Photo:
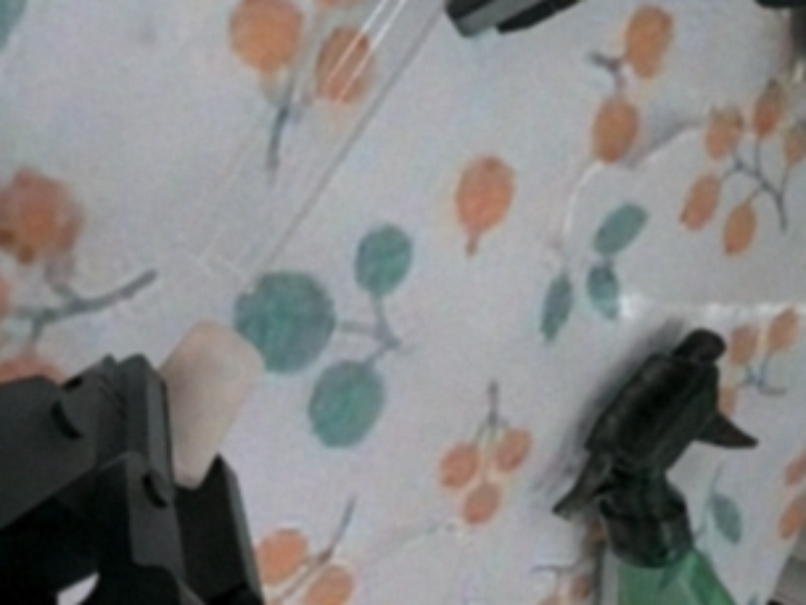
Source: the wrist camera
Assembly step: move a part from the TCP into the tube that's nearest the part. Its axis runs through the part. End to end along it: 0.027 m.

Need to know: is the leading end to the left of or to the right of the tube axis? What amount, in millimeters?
right, 11.4 mm
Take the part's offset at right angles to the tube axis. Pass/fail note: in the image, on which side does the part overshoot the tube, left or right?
Right
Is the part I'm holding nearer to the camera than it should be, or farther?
It's nearer than it should be.
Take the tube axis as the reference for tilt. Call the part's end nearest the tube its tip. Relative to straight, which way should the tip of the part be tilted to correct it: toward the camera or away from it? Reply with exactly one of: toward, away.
toward
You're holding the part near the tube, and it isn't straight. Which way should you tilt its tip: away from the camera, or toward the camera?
toward
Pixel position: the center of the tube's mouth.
(213,267)
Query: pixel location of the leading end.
(229,345)
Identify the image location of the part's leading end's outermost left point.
(195,321)
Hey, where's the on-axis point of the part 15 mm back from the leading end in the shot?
(187,407)
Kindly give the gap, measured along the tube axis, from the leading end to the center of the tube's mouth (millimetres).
12.7 mm
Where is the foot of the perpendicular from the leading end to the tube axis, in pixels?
(179,318)
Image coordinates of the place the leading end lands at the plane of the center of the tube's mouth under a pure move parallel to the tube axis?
(266,291)
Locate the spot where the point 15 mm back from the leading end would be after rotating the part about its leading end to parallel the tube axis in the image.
(185,409)
